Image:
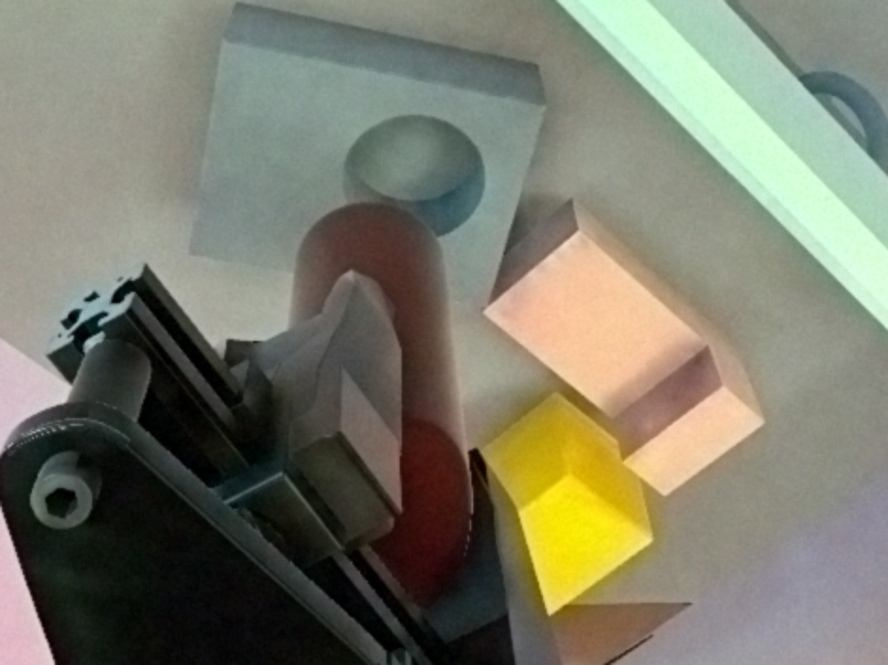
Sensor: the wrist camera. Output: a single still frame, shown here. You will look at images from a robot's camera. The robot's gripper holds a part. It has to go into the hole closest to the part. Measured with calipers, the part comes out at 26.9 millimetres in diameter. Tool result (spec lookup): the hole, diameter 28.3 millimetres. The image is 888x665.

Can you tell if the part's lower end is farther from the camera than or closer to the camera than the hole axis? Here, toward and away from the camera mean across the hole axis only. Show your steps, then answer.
Leading end at [370, 267], hole at [413, 179]
Gap along the axis ≈ 26.4 mm
Pushed straight in, it lands at [374, 196]
Its miss has a component of 18.0 px farther from the camera
Scale that way ≈ 4.43 px/mm
Offset = 18.0 / 4.43 = 4.1 mm
=> Farther
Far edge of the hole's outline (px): [411, 241]
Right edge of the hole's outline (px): [485, 181]
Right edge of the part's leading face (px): [445, 268]
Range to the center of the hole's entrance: 24.3 cm
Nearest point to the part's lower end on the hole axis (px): [414, 249]
